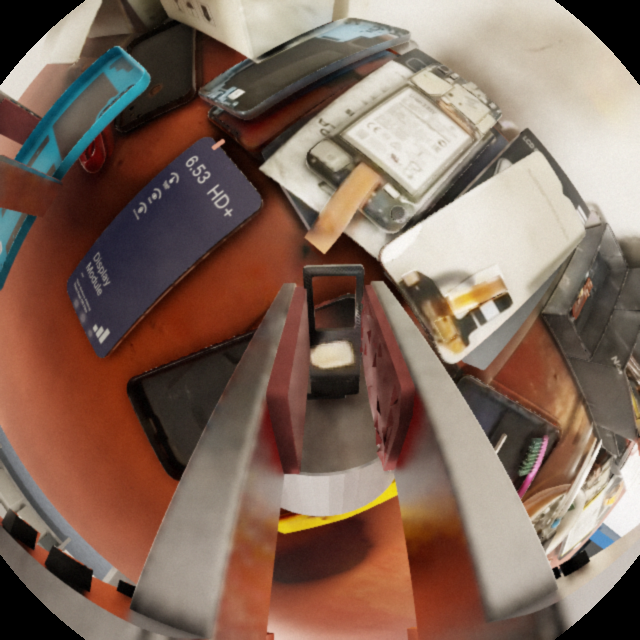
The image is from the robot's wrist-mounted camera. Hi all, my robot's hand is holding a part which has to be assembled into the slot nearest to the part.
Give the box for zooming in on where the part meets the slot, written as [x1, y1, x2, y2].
[230, 240, 420, 430]
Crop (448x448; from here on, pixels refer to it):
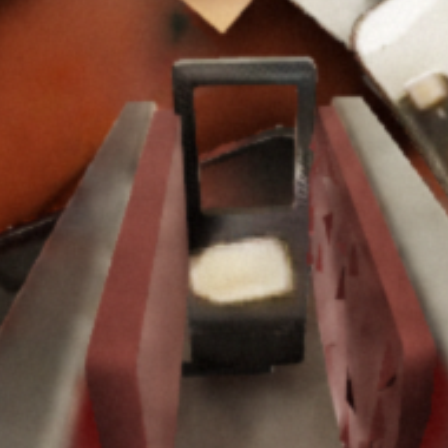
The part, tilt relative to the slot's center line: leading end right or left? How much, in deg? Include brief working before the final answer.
Leading end at x=247, y=365
30 mm back along its center line: x=243, y=179
If it were straight, that would be at x=247, y=172
The difference has a component of 3.7 px left
At about 8.4 px/mm, that's 3.7 / 8.4 = 0.4 mm
Its tail end leans asin(0.4 / 30) = 1° that way, so its leading end points right
Answer: 1° right
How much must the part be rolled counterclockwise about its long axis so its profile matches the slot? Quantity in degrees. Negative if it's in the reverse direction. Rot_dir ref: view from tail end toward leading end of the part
1
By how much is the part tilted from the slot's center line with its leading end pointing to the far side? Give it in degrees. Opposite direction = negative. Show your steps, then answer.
If it were straight, the part would be seen about 50° from end-on
It's seen about 46° from end-on
Its tail end leans 50 - 46 = 4° to the near side, so its leading end points to the far side
Answer: 4
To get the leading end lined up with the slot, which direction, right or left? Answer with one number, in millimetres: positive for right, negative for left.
-5.2
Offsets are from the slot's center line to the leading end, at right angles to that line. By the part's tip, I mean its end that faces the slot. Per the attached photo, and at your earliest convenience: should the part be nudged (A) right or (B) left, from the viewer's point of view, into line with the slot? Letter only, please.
B
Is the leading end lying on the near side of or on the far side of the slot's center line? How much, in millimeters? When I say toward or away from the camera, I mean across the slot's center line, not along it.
0.8 mm to the near side
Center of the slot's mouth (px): x=211, y=368
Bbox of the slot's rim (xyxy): [151, 359, 272, 376]
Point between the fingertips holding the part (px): x=245, y=188
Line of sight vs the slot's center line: 49°
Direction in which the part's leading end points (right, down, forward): [0.05, 0.88, 0.47]
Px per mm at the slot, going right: 6.9
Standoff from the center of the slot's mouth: 1.1 mm
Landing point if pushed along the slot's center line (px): x=247, y=371
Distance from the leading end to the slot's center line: 5.2 mm
